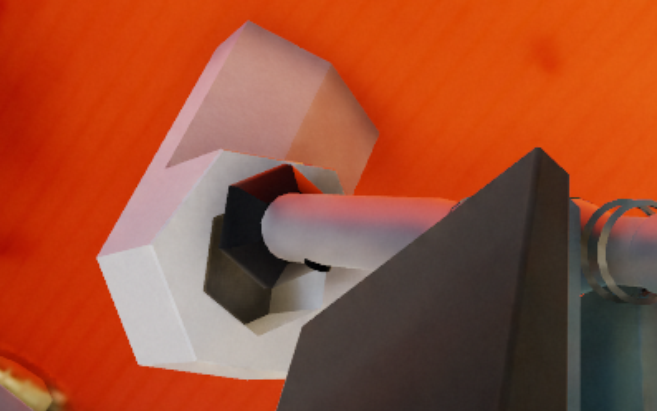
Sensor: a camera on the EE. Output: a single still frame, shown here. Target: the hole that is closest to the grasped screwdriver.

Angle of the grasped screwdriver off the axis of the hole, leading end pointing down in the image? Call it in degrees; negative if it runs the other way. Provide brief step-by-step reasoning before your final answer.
Leading end at (271, 225)
50 mm back along its center line: (457, 238)
If it were straight, that would be at (440, 186)
The difference has a component of 55.0 px down in the image
At about 9.95 px/mm, that's 55.0 / 9.95 = 5.5 mm
Its back end leans asin(5.5 / 50) = 6° that way, so its leading end points up in the image
So: -6

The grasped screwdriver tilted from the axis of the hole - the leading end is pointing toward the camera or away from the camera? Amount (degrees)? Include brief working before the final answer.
If it were straight, the grasped screwdriver would be seen about 20° from end-on
It's seen about 22° from end-on
Its back end leans 22 - 20 = 2° away from the camera, so its leading end points toward the camera
So: Toward, 2 degrees

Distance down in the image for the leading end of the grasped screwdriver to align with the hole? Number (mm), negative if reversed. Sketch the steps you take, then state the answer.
Leading end at (271, 225), hole at (267, 263)
Gap along the axis ≈ 2.5 mm
Pushed straight in, it lands at (264, 227)
Its miss has a component of 35.7 px up in the image
Scale that way ≈ 8.05 px/mm
Offset = 35.7 / 8.05 = 4.4 mm
So: 4.4

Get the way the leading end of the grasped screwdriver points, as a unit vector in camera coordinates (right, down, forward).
[-0.41, 0.00, 0.91]
